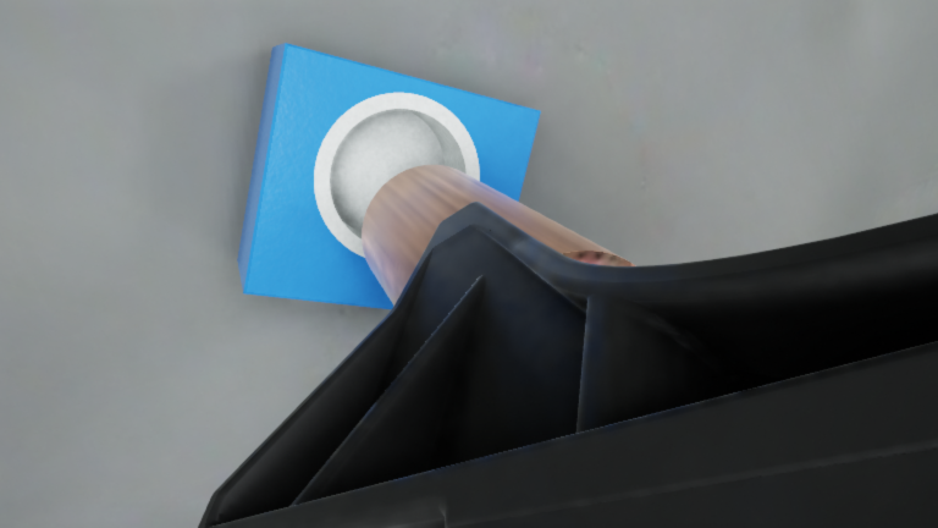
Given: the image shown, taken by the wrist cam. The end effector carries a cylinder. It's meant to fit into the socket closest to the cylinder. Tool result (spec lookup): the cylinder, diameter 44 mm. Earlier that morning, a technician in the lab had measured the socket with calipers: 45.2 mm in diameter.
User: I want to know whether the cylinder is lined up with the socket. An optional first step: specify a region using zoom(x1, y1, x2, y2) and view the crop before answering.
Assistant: zoom(260, 40, 660, 440)
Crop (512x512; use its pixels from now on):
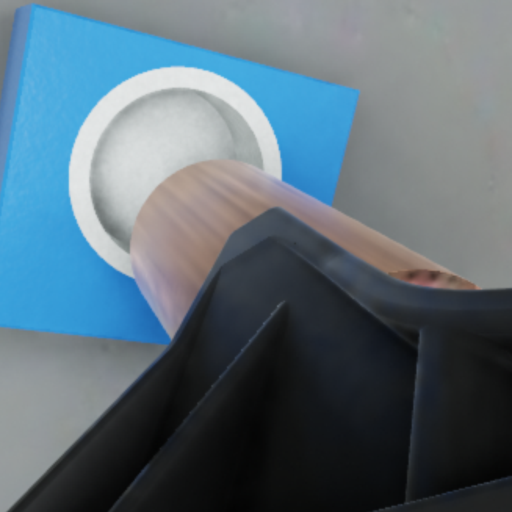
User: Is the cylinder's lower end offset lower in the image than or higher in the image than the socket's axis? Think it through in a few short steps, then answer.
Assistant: Leading end at [217, 246], socket at [180, 180]
Gap along the axis ≈ 8.0 mm
Pushed straight in, it lands at [207, 239]
Its miss has a component of 61.4 px toward the bottom of the picture
Scale that way ≈ 3.86 px/mm
Offset = 61.4 / 3.86 = 15.9 mm
Answer: Lower
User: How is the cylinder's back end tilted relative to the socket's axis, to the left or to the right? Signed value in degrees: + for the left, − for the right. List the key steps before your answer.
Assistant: Leading end at [217, 246]
10 mm back along its center line: [228, 257]
If it were straight, that would be at [230, 255]
The difference has a component of 1.5 px to the left
At about 3.97 px/mm, that's 1.5 / 3.97 = 0.4 mm
Its back end leans asin(0.4 / 10) = 2° that way, so its leading end points to the right
Answer: 2
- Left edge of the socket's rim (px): [89, 185]
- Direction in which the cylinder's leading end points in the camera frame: [-0.33, -0.30, 0.89]
